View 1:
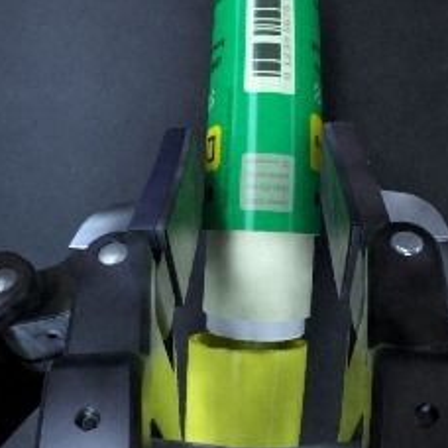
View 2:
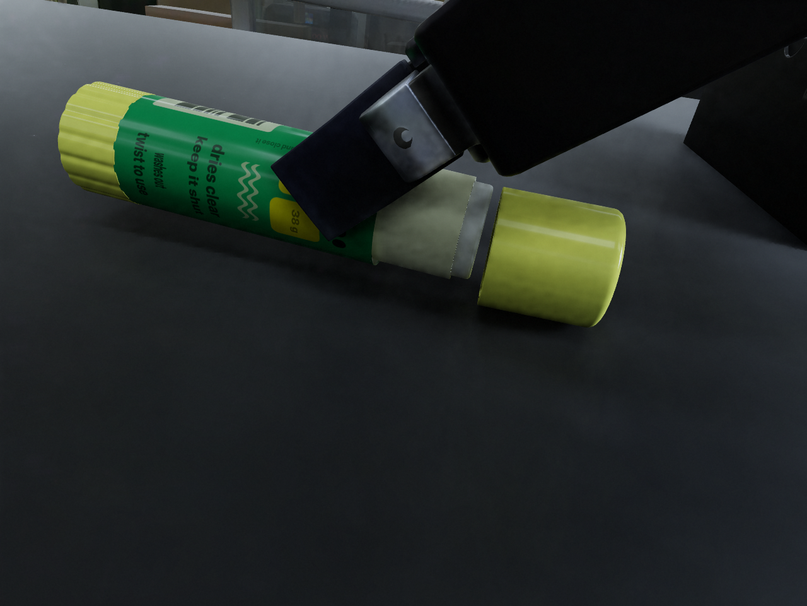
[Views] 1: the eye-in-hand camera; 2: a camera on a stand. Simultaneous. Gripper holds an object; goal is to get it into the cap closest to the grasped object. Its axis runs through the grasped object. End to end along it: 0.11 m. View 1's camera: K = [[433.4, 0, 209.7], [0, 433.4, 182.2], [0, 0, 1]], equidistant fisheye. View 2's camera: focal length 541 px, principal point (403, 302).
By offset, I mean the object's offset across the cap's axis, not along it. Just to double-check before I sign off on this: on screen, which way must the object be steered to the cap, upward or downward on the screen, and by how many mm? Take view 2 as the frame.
Downward, 2.9 mm

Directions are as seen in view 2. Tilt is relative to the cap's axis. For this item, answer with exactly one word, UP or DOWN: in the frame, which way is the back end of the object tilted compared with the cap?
UP

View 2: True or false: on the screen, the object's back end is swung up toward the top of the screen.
True

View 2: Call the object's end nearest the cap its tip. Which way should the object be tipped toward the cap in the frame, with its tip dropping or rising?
rising
